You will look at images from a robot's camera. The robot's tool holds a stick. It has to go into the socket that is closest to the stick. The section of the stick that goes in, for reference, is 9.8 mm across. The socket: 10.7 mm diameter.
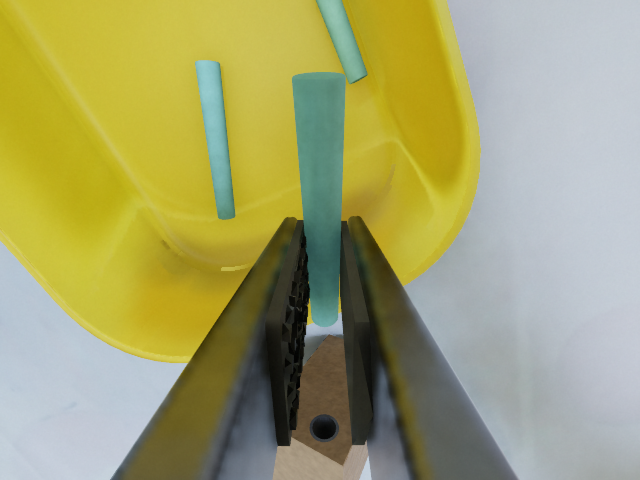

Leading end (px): (324, 316)
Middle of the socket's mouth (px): (324, 427)
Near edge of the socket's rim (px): (324, 439)
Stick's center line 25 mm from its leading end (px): (323, 260)
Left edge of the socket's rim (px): (312, 427)
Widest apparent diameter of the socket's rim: 24 px
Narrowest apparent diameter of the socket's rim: 22 px
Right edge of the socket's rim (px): (336, 427)
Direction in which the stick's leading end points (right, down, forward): [0.03, 0.81, 0.59]

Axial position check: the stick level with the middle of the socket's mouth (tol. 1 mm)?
No
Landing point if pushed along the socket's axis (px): (325, 447)

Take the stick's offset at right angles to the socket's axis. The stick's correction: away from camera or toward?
Away from the camera.

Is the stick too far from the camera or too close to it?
Too close to the camera, by 9 mm.

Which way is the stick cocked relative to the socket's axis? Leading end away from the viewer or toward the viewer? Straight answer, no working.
Away

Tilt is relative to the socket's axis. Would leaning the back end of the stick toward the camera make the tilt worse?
Yes

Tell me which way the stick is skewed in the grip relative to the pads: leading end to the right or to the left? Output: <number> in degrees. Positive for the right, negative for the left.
0

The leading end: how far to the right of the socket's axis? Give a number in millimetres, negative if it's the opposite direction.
1

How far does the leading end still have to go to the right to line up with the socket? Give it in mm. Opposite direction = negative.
-1
